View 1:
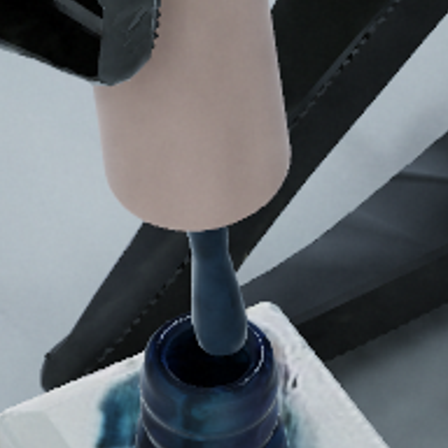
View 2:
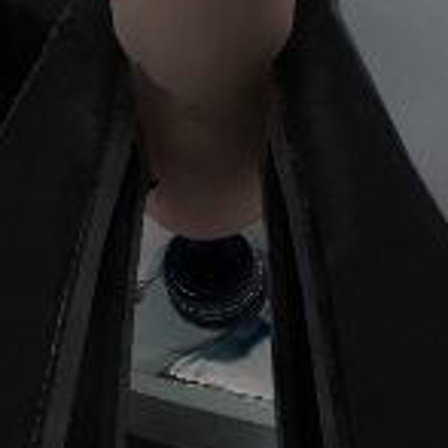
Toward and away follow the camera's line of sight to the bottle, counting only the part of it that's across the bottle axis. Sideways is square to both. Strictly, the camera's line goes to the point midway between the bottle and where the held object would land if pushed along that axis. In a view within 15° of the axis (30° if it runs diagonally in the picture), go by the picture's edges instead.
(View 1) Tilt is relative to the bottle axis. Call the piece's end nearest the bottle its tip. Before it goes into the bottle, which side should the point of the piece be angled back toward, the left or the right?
It should be angled back toward the left.

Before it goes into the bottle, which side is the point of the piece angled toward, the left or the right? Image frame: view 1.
It's angled toward the right.

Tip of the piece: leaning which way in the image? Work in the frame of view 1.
Right

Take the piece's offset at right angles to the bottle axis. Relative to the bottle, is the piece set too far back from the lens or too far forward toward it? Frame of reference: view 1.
Too far forward toward the lens, 2 mm.

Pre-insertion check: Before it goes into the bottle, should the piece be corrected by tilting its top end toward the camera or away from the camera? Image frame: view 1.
Its top end should be tilted 5° away from the camera.

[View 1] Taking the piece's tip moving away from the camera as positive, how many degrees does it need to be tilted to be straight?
-5°

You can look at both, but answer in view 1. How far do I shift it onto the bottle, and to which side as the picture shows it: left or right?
1 mm to the left
